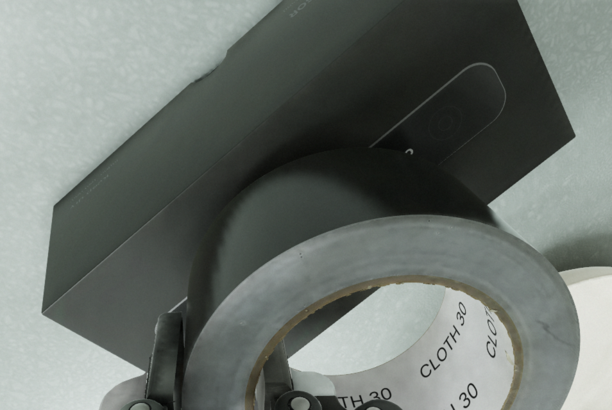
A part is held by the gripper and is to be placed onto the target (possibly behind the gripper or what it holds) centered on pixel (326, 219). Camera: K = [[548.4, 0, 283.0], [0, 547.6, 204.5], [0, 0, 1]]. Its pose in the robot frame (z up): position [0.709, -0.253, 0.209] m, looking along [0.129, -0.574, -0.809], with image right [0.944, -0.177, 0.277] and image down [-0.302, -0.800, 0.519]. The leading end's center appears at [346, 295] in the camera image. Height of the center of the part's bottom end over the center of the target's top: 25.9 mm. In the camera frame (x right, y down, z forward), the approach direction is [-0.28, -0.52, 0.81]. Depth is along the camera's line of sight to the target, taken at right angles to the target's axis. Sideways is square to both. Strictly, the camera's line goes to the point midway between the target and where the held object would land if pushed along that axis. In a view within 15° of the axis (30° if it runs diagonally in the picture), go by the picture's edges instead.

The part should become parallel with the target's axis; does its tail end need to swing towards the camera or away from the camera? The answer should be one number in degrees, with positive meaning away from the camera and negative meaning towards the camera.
+10
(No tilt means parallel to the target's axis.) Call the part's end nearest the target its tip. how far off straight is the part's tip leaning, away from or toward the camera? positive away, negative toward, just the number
+10°
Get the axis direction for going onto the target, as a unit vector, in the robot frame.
[0.00, 0.00, -1.00]
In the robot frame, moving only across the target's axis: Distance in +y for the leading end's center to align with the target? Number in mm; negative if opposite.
+16.5
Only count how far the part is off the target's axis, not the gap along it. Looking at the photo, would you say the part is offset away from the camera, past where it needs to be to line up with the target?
Yes
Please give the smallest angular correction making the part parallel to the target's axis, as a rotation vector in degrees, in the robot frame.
[9, 7, 0]
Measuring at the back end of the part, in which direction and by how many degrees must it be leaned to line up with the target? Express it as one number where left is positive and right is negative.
-5°
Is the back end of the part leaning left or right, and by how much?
Left, 5°
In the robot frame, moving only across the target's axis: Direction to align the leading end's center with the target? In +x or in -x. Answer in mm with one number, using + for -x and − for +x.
-3.7
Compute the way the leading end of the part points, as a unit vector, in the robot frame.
[0.12, -0.15, -0.98]
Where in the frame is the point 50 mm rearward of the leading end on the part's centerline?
[386, 394]
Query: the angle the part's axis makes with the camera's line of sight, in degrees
37°
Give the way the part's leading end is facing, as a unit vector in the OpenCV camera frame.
[-0.13, -0.43, 0.90]
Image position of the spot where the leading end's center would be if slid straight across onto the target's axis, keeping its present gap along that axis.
[351, 259]
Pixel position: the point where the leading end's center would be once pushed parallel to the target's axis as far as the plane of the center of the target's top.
[323, 254]
